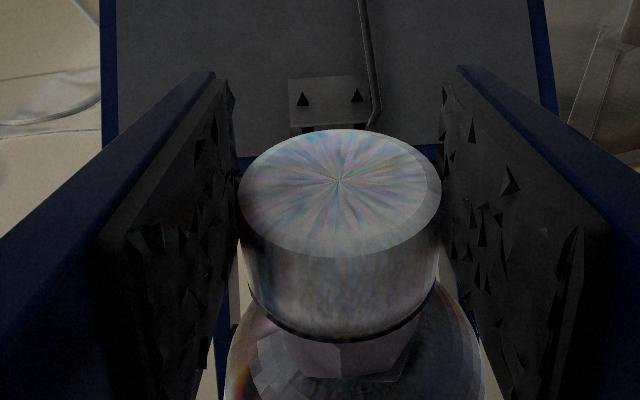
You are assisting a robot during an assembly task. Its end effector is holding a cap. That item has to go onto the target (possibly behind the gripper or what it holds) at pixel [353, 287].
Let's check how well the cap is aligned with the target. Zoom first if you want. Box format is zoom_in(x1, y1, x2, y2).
zoom_in(150, 40, 510, 400)
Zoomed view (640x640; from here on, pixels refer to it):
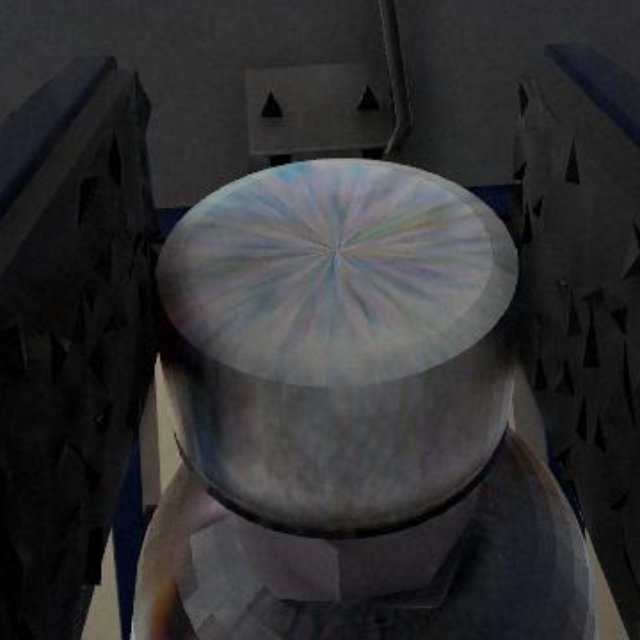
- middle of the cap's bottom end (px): [339, 400]
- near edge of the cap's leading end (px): [338, 540]
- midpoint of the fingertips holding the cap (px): [332, 202]

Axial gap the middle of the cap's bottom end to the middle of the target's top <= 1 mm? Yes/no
no
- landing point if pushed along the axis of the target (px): [341, 488]
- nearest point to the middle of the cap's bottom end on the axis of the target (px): [361, 348]

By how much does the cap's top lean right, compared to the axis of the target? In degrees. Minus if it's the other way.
-1

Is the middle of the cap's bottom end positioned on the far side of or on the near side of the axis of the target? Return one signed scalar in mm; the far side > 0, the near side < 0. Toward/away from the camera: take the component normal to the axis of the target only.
-6.1

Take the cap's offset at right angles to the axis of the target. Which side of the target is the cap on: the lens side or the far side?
the lens side

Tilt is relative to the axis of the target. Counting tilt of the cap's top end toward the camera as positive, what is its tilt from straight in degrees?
-11°

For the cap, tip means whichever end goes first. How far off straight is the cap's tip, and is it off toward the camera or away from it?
11°, toward the camera
